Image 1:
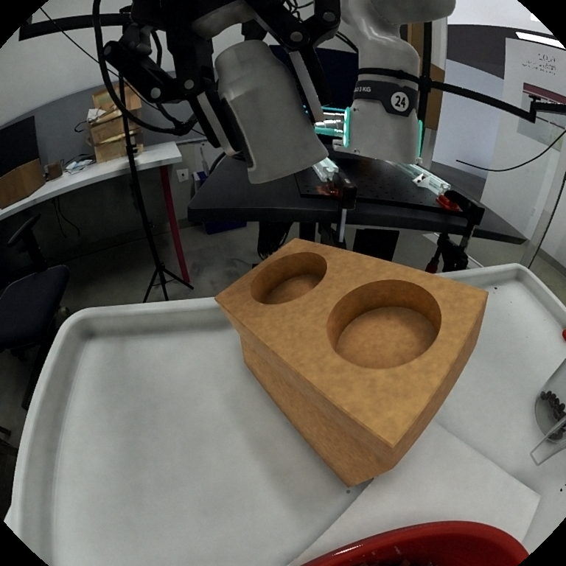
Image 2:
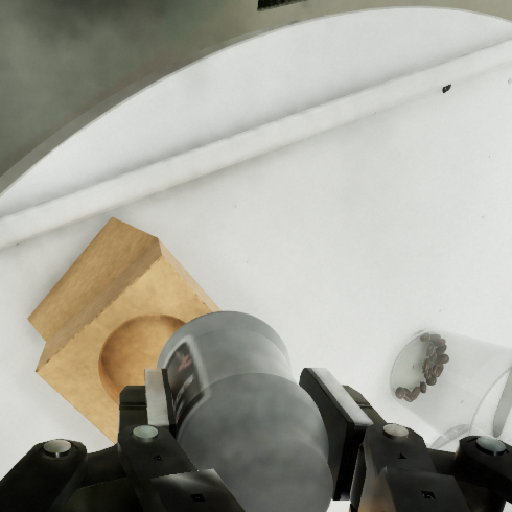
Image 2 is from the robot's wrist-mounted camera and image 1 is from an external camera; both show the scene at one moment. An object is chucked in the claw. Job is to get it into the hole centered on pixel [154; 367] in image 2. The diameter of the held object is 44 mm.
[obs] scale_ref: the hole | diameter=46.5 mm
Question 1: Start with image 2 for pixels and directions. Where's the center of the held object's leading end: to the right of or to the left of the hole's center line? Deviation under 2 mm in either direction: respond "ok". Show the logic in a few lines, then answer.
Leading end at (222, 375), hole at (154, 367)
Gap along the axis ≈ 52.9 mm
Pushed straight in, it lands at (203, 324)
Its miss has a component of 57.5 px right
Scale that way ≈ 2.42 px/mm
Offset = 57.5 / 2.42 = 23.8 mm
Final answer: Right
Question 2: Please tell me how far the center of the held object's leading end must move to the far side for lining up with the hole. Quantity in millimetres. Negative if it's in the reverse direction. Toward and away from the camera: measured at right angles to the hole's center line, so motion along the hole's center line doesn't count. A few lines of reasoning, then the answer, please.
Image 2: leading end at (222, 375), hole at (154, 367)
Image 1: leading end at (289, 167), hole at (287, 275)
Let g be the gap along the axis, d the offset away from image 2's camera, and s the offset to the right in image 2
s ≈ 23.7 mm
In image 2 it looks 4.8 mm out along the axis: 0.38 g + 0.92 d - 0.12 s = 4.8
In image 1 it looks 51.5 mm out along the axis: 0.85 g - 0.52 d - 0.04 s = 51.5
Solving: g = 53.3 mm, d = -13.7 mm
Final answer: +13.7
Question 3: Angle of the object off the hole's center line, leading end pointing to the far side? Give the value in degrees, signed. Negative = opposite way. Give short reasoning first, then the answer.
Leading end at (222, 375)
50 mm back along its center line: (253, 455)
If it were straight, that would be at (251, 456)
The difference has a component of 0.7 px to the near side
At about 3.42 px/mm, that's 0.7 / 3.42 = 0.2 mm
Its tail end leans asin(0.2 / 50) = 0° that way
Final answer: 0
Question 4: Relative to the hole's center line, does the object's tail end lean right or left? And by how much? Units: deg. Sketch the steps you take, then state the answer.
Leading end at (222, 375)
50 mm back along its center line: (253, 455)
If it were straight, that would be at (251, 456)
The difference has a component of 2.3 px right
At about 4.08 px/mm, that's 2.3 / 4.08 = 0.6 mm
Its tail end leans asin(0.6 / 50) = 1° that way, so its leading end points left
Final answer: 1° right
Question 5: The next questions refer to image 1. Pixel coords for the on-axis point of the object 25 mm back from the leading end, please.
(271, 124)
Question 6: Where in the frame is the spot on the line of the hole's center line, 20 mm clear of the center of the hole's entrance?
(273, 246)
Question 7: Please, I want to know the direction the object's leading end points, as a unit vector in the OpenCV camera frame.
[0.35, 0.77, 0.53]
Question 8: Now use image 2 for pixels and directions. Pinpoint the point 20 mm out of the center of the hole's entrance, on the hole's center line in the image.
(155, 387)
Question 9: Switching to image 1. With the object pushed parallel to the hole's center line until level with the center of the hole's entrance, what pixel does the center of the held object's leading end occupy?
(320, 249)
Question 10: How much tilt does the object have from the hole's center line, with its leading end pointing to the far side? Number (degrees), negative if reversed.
0
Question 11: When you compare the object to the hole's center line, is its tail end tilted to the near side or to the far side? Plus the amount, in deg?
0°
